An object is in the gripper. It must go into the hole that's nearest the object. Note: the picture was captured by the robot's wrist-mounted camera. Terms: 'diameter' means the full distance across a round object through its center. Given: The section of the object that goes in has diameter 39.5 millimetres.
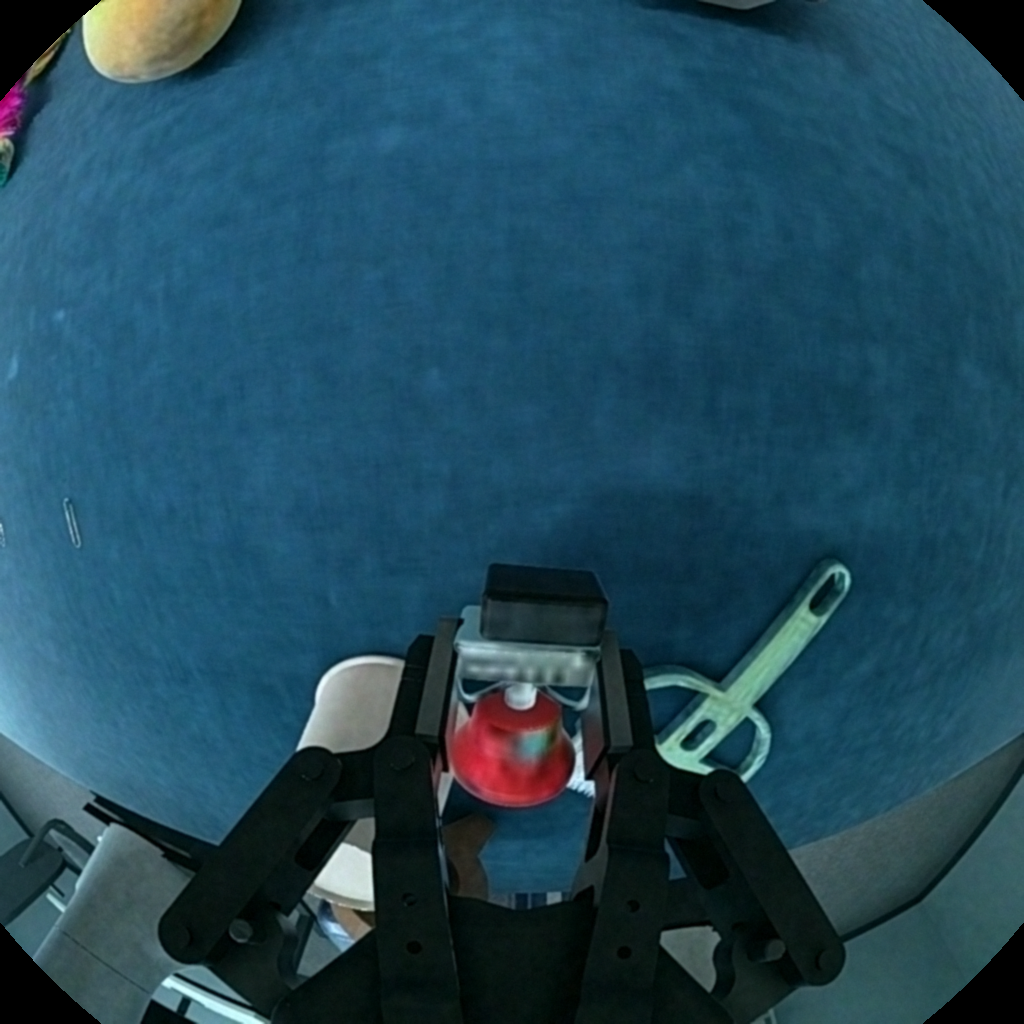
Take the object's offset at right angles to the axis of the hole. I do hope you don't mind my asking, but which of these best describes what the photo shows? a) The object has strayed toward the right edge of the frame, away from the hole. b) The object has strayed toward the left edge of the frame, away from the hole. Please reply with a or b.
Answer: a
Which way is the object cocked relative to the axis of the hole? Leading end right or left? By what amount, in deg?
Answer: 16° right
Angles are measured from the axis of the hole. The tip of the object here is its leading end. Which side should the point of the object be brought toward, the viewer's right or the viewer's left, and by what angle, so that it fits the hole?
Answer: The viewer's left, 16°
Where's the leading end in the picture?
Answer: [511, 763]
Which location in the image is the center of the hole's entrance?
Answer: [415, 876]
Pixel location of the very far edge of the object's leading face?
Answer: [529, 728]
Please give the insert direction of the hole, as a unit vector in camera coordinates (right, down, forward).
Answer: [-0.37, 0.90, 0.25]
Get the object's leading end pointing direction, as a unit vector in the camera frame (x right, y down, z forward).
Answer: [-0.09, 0.97, 0.23]
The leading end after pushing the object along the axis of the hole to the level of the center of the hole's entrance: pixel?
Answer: [433, 881]
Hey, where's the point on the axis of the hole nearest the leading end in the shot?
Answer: [487, 755]
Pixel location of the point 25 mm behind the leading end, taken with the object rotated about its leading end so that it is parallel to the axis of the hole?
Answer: [543, 709]
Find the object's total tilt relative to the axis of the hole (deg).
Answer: 17
